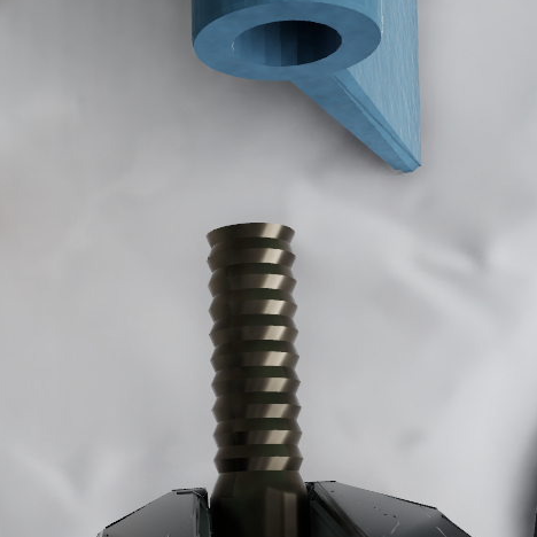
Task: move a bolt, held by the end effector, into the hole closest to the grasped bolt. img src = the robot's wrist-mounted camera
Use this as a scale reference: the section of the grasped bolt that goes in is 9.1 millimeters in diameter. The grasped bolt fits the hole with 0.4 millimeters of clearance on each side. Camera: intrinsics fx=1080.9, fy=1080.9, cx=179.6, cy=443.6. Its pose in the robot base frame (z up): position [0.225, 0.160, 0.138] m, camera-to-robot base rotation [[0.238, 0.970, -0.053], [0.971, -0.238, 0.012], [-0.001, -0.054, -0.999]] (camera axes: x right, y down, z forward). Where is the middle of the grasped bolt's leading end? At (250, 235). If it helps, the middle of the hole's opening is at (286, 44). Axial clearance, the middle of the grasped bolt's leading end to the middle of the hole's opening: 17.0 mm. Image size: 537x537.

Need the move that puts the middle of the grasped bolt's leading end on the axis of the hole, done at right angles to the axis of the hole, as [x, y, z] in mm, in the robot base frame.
[0.8, 3.4, 2.9]
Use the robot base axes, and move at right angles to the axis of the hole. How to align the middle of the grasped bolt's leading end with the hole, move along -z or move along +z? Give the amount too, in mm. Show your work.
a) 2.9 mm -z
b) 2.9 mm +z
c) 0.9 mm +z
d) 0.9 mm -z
Move right ≈ 3.7 mm, along [0.22, 0.97, 0.09]
Move farther from the camera ≈ -2.6 mm, along [0.02, 0.08, -1.00]
z: 3.7 × 0.09 + -2.6 × -1.0 = 2.9 mm
So: b
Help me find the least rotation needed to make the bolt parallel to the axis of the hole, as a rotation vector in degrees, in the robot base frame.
[0, 2, -1]
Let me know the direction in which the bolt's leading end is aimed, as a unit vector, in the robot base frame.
[-0.98, 0.21, -0.03]
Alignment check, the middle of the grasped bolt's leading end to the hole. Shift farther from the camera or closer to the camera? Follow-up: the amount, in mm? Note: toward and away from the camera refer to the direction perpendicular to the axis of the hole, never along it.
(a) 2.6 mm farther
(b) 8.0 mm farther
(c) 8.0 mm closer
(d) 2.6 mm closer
d
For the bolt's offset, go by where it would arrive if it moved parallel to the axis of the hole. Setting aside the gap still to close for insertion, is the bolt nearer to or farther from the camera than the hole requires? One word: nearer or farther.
farther
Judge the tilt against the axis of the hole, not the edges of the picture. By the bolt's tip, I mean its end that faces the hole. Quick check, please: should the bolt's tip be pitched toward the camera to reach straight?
Yes
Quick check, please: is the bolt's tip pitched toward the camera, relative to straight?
No
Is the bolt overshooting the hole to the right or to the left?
left
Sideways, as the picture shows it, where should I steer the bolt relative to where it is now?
Further right
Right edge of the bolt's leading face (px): (295, 233)
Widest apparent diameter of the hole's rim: 110 px
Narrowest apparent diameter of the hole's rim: 46 px
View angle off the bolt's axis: 74°
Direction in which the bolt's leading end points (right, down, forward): [-0.03, -1.00, 0.08]
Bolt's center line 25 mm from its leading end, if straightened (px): (255, 502)
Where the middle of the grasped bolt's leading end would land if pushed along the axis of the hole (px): (247, 57)
